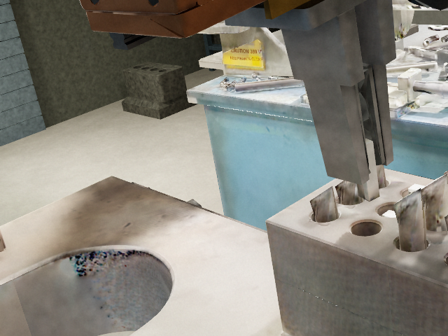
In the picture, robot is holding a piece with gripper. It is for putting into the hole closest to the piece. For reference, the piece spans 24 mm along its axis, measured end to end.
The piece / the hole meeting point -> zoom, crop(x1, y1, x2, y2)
crop(330, 150, 430, 250)
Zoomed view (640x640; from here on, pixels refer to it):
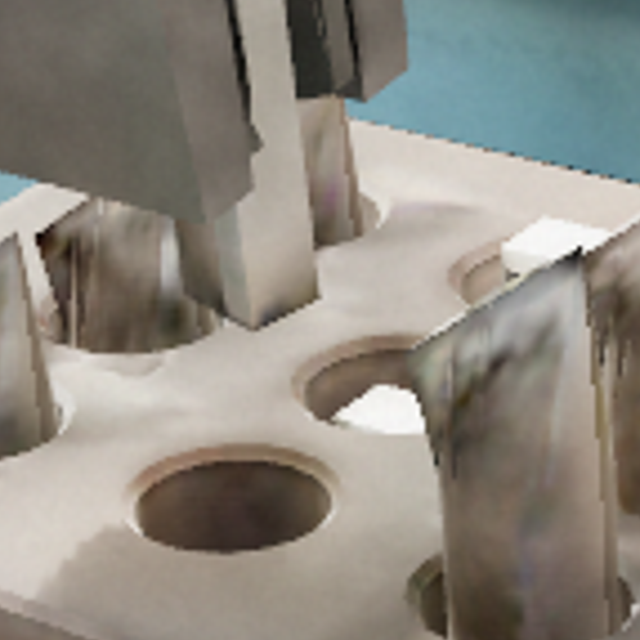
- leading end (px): (248, 300)
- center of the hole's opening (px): (231, 498)
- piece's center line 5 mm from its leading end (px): (238, 228)
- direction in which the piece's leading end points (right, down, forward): [0.21, 0.86, 0.46]
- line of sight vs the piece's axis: 58°
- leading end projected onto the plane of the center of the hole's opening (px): (263, 479)
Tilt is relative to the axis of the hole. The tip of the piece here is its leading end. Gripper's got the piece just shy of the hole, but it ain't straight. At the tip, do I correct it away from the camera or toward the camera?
Toward
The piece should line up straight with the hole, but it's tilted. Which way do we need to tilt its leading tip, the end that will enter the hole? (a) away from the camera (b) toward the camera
b
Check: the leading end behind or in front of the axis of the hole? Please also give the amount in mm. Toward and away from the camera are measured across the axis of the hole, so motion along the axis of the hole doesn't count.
2.0 mm behind
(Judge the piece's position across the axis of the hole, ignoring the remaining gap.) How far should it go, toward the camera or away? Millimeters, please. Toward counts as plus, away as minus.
+2.0 mm
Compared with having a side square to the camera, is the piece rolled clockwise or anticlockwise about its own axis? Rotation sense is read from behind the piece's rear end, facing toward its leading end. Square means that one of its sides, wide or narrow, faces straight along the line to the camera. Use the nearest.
anticlockwise
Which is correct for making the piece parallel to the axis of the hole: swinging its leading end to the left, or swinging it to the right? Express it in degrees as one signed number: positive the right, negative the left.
-2
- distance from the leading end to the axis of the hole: 2.8 mm
